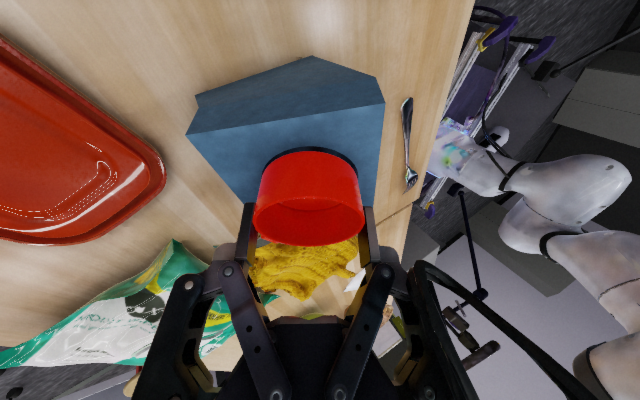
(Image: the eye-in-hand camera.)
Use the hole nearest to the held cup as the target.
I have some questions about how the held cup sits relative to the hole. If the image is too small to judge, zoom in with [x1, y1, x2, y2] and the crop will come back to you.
[190, 100, 370, 280]
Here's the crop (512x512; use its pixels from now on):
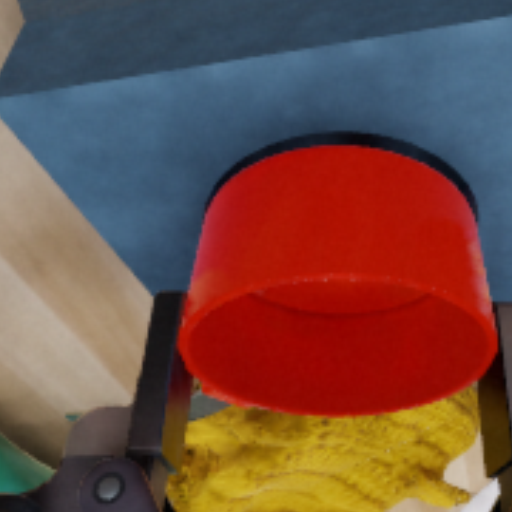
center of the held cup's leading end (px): (341, 240)
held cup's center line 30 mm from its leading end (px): (341, 340)
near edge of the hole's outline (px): (341, 131)
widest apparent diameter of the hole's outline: 275 px
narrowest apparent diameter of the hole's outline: 176 px
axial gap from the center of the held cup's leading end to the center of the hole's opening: 4 mm
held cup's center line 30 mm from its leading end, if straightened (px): (343, 339)
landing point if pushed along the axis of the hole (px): (341, 227)
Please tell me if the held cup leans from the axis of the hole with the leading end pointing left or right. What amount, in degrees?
right, 0.9 degrees
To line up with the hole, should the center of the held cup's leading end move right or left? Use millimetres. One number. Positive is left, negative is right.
0
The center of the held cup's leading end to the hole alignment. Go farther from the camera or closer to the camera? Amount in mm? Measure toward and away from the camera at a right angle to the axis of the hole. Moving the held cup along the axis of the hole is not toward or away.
farther, 4 mm
